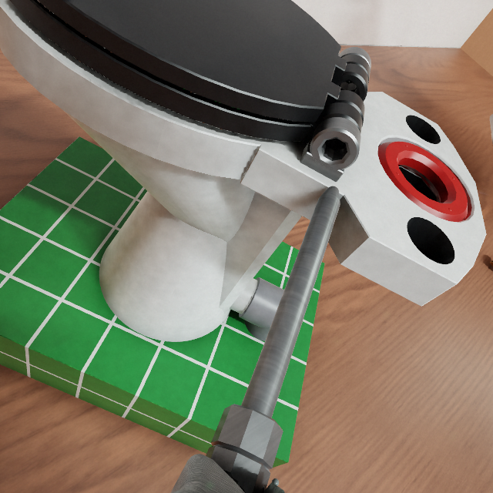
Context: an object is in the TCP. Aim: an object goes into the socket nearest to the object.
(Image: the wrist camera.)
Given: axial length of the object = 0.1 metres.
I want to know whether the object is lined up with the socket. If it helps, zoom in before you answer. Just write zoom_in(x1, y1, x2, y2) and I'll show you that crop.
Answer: zoom_in(180, 0, 450, 270)
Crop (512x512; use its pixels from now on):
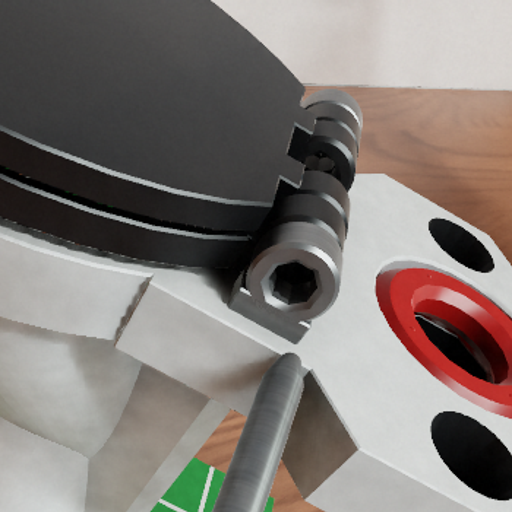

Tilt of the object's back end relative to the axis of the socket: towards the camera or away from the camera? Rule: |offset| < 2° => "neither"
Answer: Away

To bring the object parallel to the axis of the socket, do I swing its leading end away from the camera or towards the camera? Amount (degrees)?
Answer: 4° away

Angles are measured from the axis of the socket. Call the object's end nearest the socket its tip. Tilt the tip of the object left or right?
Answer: Left

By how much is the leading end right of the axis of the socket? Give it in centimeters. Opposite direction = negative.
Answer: +0.22

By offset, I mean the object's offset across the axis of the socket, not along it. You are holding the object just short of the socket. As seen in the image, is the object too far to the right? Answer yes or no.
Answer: Yes

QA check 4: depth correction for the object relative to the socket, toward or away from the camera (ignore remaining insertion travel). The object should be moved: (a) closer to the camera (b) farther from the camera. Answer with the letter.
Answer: a

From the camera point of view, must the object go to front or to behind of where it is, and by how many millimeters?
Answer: To front, 9.8 mm

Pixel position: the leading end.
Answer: (291, 356)

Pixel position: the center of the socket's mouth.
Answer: (315, 175)

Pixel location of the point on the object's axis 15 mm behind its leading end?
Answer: (267, 427)

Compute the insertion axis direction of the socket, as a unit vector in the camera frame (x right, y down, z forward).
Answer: [0.27, -0.70, 0.66]

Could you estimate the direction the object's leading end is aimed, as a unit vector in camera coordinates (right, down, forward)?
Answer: [0.35, -0.73, 0.58]

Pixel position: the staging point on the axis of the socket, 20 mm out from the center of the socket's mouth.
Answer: (302, 232)

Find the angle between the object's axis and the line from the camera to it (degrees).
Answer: 42

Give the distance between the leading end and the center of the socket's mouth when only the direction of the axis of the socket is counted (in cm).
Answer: 3.83

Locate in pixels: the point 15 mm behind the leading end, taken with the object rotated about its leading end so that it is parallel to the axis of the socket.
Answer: (278, 424)

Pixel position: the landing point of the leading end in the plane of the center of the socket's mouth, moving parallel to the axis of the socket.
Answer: (317, 229)
